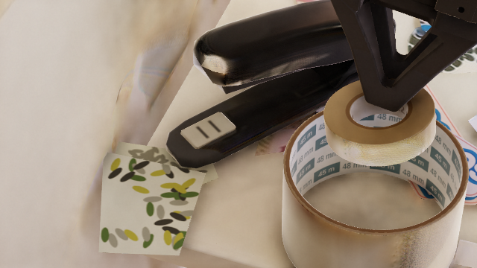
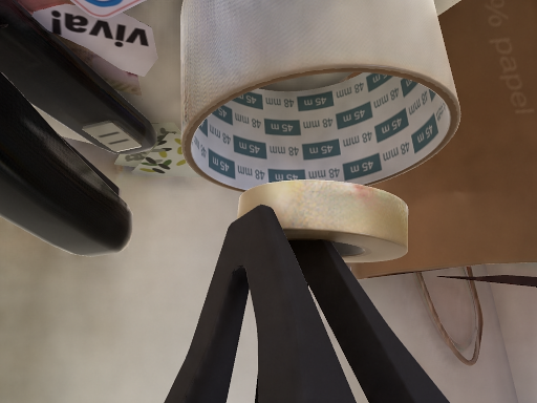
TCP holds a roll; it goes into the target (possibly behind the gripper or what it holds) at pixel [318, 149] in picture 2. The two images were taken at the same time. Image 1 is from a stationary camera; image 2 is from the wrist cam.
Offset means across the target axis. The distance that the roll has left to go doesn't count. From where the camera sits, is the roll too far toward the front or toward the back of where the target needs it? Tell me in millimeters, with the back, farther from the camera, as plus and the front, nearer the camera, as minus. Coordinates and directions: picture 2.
-2 mm

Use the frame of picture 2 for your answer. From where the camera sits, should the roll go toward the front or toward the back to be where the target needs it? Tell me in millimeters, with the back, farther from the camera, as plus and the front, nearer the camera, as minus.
+2 mm

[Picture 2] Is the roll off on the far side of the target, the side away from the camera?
No

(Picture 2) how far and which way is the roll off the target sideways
1 mm left

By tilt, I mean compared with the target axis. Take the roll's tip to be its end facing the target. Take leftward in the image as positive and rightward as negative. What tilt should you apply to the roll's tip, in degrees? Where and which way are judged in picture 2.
10°

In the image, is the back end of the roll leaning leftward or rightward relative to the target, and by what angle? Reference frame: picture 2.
Leftward, 10°

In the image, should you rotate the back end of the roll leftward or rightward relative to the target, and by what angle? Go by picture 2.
Rightward, 10°

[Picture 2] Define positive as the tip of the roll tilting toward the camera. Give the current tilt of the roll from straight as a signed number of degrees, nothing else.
3

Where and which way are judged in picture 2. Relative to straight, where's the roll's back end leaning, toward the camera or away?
It's leaning away from the camera.

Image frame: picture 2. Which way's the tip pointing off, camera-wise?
Toward the camera.
